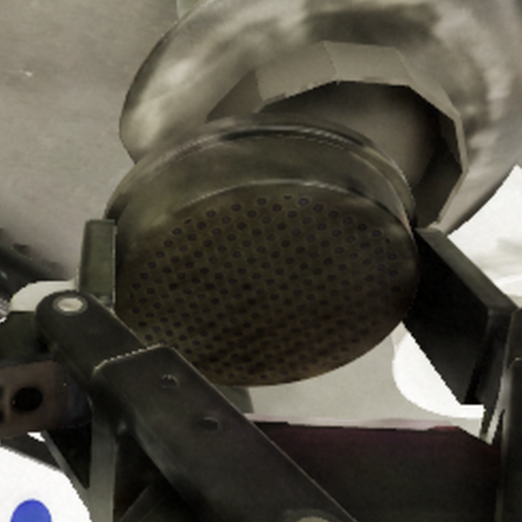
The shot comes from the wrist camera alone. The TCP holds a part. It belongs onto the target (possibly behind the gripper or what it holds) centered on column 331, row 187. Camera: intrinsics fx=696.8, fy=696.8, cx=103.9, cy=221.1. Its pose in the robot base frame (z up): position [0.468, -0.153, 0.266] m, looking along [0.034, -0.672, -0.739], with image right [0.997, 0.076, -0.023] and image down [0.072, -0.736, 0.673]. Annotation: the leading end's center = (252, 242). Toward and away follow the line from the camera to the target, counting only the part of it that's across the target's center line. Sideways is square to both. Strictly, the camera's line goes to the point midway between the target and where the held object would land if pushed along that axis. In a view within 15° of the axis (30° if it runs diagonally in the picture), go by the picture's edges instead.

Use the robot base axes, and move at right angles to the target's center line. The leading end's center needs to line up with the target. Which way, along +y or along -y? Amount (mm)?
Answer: 11 mm +y

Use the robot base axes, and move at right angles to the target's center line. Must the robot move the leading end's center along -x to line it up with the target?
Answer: no

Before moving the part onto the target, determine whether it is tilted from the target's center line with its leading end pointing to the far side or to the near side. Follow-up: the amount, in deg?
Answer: 0°

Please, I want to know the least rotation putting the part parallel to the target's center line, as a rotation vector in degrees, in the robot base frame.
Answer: [0, 0, 0]

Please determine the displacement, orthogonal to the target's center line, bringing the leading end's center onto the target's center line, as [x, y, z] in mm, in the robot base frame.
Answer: [18.5, 10.6, 0.0]

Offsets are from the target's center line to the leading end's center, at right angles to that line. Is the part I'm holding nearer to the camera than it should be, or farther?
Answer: It's farther than it should be.

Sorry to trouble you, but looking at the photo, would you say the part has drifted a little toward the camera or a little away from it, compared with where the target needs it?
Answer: away

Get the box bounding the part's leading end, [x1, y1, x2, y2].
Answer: [99, 112, 412, 338]

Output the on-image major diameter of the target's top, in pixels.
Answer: 273

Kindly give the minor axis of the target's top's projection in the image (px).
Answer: 192

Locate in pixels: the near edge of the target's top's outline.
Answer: (309, 80)

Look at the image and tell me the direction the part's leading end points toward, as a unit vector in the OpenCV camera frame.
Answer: [0.02, -0.67, 0.74]

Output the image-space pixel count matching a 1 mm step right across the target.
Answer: 4.3

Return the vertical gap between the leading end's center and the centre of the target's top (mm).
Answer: 10

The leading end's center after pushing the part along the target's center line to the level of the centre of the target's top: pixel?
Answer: (247, 214)
